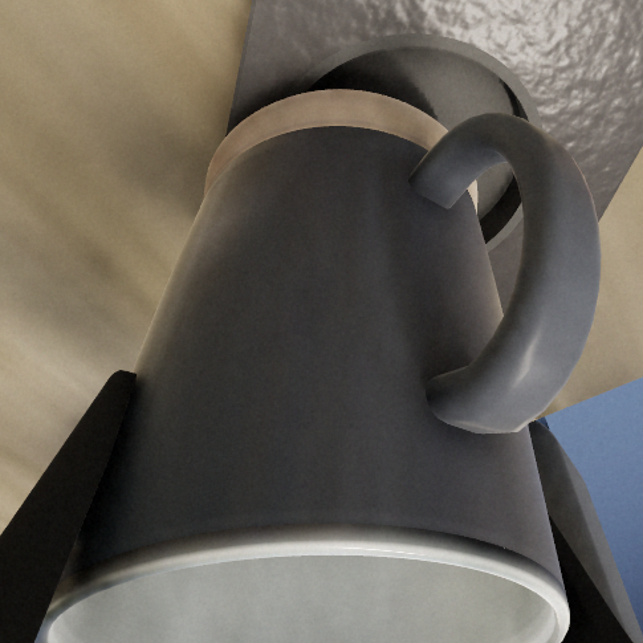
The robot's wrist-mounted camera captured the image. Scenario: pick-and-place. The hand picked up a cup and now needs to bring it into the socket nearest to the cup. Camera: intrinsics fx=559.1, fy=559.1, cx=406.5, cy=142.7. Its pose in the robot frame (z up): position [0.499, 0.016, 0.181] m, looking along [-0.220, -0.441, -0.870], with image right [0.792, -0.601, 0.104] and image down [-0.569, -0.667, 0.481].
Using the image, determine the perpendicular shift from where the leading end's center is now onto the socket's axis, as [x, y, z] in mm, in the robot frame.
[18.6, -8.4, 0.0]
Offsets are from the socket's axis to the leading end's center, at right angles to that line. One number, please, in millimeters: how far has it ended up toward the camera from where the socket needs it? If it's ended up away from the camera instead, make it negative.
-3.4 mm
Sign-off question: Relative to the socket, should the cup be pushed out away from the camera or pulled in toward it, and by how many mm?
In toward the camera, 3.4 mm
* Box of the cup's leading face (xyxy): [211, 87, 472, 287]
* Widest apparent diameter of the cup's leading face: 262 px
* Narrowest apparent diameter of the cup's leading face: 200 px
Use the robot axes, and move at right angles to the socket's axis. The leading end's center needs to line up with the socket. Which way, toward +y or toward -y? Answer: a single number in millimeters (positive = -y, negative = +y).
8.4
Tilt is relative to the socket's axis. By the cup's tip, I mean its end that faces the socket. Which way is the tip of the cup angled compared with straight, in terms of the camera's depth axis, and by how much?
Toward the camera, 7°
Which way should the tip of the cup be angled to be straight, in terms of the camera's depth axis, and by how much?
Away from the camera, 7°
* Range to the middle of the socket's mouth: 17.7 cm
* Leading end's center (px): (344, 201)
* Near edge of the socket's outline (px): (397, 46)
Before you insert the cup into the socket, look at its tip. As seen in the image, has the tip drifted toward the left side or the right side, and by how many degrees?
The right side, 4 degrees
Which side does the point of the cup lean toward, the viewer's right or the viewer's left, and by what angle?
The viewer's right, 4°
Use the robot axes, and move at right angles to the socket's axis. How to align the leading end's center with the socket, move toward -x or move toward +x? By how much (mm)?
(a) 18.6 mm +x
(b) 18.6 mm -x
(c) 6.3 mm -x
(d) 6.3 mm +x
a
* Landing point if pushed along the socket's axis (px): (343, 189)
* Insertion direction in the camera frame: [-0.10, -0.48, 0.87]
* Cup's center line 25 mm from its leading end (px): (339, 262)
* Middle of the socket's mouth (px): (406, 173)
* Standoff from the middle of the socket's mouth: 6.6 mm
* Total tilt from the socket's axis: 8°
